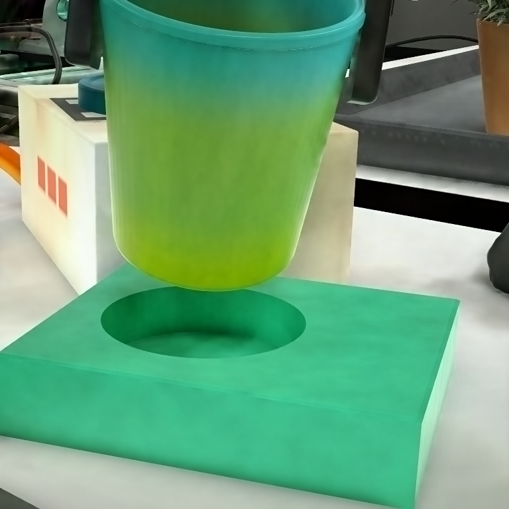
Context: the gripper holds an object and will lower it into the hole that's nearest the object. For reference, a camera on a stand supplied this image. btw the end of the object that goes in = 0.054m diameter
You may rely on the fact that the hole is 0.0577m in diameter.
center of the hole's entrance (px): [203, 318]
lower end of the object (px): [204, 242]
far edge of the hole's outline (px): [204, 285]
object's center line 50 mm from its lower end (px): [222, 79]
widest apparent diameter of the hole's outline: 205 px
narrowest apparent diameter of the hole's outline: 73 px
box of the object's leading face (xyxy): [114, 196, 292, 294]
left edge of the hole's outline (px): [101, 316]
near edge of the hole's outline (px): [203, 358]
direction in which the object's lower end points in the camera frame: [-0.12, 0.83, 0.55]
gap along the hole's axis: 20.3 mm
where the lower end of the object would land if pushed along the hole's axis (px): [202, 309]
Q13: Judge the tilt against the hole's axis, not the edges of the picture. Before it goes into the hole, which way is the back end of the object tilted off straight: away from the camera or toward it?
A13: The back end is tilted 16.4° toward the camera.
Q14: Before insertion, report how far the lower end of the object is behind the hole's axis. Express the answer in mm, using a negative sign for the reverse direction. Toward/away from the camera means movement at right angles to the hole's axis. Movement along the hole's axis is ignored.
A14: +7.4
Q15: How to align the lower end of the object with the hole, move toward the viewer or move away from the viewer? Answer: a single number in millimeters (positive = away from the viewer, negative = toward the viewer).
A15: -7.4
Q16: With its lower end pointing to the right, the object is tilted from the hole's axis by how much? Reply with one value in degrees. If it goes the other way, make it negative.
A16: -4.2
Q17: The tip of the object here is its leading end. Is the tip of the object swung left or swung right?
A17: It's swung left.
